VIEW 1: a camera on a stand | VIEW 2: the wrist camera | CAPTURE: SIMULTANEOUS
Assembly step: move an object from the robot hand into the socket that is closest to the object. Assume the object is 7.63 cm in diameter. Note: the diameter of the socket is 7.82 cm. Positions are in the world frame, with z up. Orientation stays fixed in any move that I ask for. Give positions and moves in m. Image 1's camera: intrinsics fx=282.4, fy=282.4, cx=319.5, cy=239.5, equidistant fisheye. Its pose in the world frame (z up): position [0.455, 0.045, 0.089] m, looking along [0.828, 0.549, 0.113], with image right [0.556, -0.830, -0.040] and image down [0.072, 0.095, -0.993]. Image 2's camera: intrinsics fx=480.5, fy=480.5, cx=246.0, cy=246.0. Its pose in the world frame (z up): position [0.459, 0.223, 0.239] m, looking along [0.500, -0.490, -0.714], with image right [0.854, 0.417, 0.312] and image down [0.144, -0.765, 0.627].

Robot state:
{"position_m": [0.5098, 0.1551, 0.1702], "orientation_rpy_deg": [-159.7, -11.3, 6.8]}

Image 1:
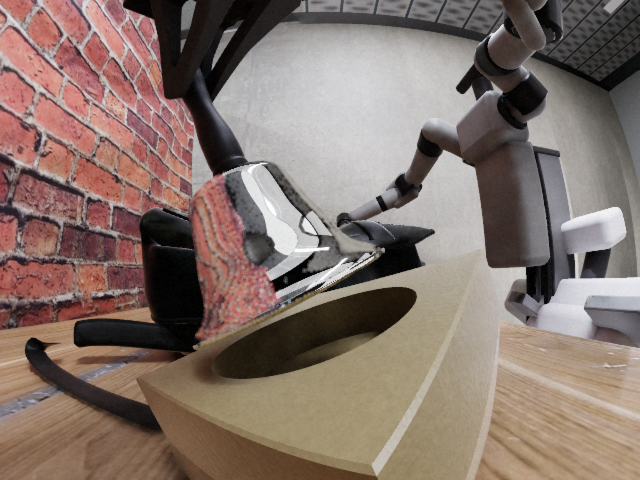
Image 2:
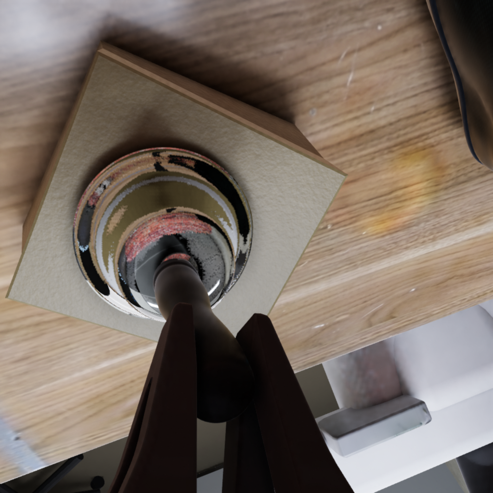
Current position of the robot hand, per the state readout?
[0.5098, 0.1551, 0.1702]
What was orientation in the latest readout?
[-159.7, -11.3, 6.8]
